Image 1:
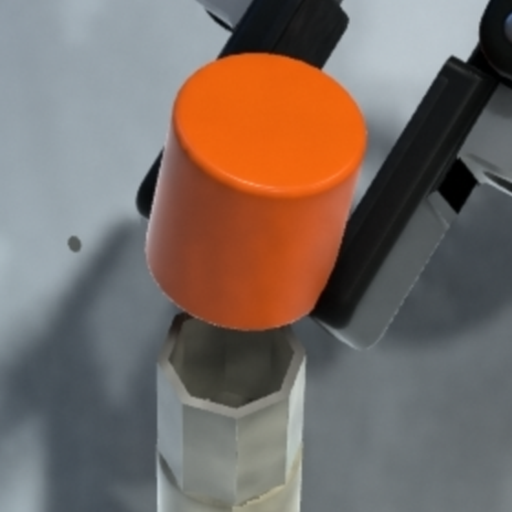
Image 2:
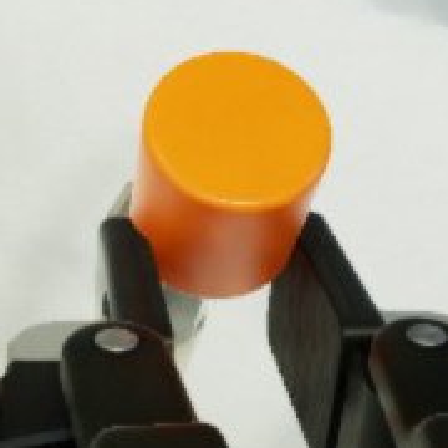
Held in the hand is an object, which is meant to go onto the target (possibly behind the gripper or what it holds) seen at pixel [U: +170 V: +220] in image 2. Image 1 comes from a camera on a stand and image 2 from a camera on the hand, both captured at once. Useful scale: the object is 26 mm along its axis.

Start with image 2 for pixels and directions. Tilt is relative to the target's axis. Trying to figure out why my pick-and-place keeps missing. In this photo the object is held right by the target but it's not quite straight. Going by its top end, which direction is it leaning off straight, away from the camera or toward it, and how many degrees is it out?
Toward the camera, 11°

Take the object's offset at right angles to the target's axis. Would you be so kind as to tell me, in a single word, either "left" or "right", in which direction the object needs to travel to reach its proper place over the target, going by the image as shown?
left

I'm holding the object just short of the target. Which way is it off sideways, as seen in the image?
Right.

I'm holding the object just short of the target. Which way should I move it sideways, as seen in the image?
Left.

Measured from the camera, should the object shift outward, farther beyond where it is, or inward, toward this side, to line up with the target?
Outward

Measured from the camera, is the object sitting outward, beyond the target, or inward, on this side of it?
Inward
